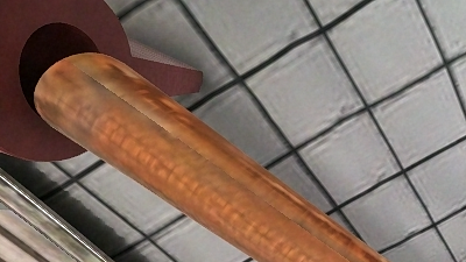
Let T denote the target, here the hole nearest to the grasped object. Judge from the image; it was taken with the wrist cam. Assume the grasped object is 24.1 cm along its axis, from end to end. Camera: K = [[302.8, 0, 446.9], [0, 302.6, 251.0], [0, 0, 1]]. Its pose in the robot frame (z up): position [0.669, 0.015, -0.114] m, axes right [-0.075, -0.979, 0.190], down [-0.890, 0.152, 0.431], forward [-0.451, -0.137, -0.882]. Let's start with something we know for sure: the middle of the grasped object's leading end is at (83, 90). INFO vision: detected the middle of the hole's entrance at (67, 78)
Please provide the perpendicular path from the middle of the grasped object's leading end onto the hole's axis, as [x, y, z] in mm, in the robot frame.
[0.2, -0.1, -4.1]

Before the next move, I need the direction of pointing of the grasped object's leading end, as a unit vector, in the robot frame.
[0.73, 0.67, -0.13]

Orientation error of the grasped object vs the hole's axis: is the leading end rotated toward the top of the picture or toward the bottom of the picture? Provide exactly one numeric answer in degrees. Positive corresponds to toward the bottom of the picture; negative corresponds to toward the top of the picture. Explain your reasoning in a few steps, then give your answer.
Leading end at (83, 90)
50 mm back along its center line: (255, 209)
If it were straight, that would be at (280, 171)
The difference has a component of 44.1 px toward the bottom of the picture
At about 3.07 px/mm, that's 44.1 / 3.07 = 14.4 mm
Its back end leans asin(14.4 / 50) = 17° that way, so its leading end points toward the top of the picture
Answer: -17

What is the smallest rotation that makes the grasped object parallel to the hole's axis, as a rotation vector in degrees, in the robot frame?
[6, -4, 15]

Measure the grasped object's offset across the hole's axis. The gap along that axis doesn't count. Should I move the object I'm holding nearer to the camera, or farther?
I should move it farther.
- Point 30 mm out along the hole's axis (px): (194, 131)
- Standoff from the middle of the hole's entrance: 6.0 mm
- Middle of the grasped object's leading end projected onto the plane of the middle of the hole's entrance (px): (53, 78)
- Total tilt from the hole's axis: 17°
